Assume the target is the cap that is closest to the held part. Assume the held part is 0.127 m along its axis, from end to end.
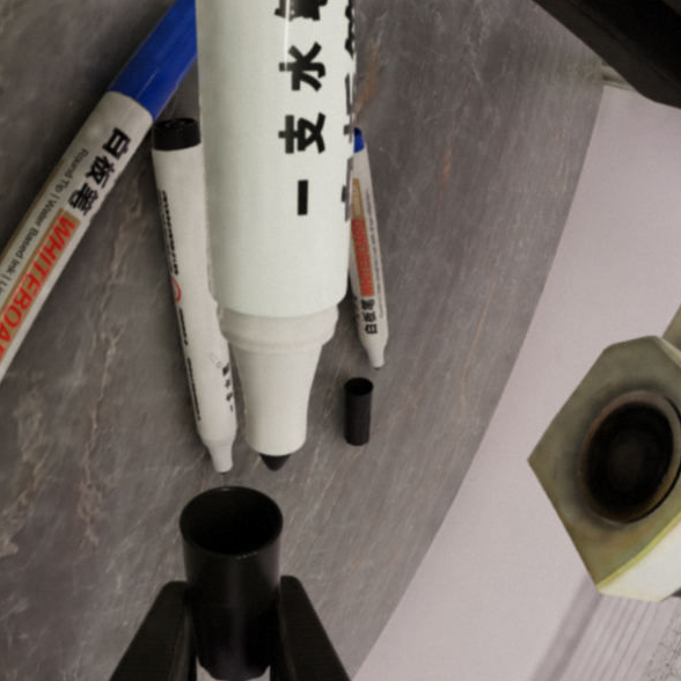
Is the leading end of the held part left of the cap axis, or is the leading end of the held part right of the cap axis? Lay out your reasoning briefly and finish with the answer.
Leading end at x=274, y=469, cap at x=231, y=519
Gap along the axis ≈ 11.5 mm
Pushed straight in, it lands at x=273, y=535
Its miss has a component of 41.9 px right
Scale that way ≈ 7.52 px/mm
Offset = 41.9 / 7.52 = 5.6 mm
So: Right
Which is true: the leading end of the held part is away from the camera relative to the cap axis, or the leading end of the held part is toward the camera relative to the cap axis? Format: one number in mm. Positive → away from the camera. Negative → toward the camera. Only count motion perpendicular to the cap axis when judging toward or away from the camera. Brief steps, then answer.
Leading end at x=274, y=469, cap at x=231, y=519
Gap along the axis ≈ 11.5 mm
Pushed straight in, it lands at x=273, y=535
Its miss has a component of 16.1 px toward the camera
Scale that way ≈ 5.27 px/mm
Offset = 16.1 / 5.27 = 3.1 mm
So: -3.1
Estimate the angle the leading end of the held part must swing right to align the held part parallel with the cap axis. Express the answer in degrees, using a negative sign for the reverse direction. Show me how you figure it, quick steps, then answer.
Leading end at x=274, y=469
30 mm back along its center line: x=277, y=226
If it were straight, that would be at x=277, y=224
The difference has a component of 0.2 px left
At about 10.46 px/mm, that's 0.2 / 10.46 = 0.0 mm
Its rear end leans asin(0.0 / 30) = 0° that way
So: 0
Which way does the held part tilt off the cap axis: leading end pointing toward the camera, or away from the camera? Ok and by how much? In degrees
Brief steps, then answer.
If it were straight, the held part would be seen about 50° from end-on
It's seen about 48° from end-on
Its rear end leans 50 - 48 = 2° toward the camera, so its leading end points away from the camera
So: 2° away
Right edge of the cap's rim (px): x=277, y=518
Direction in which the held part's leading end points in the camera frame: [0.03, 0.89, 0.46]
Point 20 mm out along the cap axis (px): x=226, y=396
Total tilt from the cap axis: 2°
